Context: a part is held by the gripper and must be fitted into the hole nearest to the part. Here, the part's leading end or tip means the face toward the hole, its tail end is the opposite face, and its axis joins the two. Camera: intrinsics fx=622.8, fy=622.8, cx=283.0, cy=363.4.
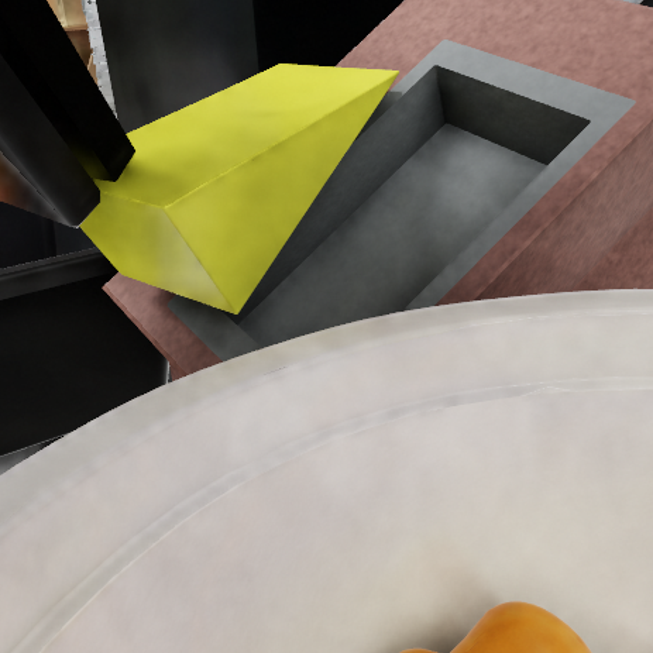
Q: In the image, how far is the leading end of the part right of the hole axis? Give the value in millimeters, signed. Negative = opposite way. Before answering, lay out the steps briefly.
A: Leading end at (262, 173), hole at (381, 211)
Gap along the axis ≈ 5.9 mm
Pushed straight in, it lands at (273, 193)
Its miss has a component of 90.5 px left
Scale that way ≈ 5.24 px/mm
Offset = 90.5 / 5.24 = 17.3 mm
=> -17.3
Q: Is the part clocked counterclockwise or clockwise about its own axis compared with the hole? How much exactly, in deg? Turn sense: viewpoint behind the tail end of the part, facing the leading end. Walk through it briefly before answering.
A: Across its leading end, its midline runs from (175, 294) to (337, 68)
Matched to the hole, that would run from (145, 276) to (372, 76)
So it's rolled about 18° counterclockwise
=> 18° counterclockwise
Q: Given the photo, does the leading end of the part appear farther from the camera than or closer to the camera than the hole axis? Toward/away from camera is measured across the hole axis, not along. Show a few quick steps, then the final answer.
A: Leading end at (262, 173), hole at (381, 211)
Gap along the axis ≈ 5.9 mm
Pushed straight in, it lands at (273, 193)
Its miss has a component of 64.9 px farther from the camera
Scale that way ≈ 3.68 px/mm
Offset = 64.9 / 3.68 = 17.6 mm
=> farther
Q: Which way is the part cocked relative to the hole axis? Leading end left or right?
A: left
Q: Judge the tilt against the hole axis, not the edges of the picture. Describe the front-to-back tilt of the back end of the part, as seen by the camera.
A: Leaning away from the camera
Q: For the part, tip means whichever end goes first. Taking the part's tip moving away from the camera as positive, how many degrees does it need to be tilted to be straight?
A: 2°
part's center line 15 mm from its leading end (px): (231, 110)
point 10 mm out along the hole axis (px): (368, 173)
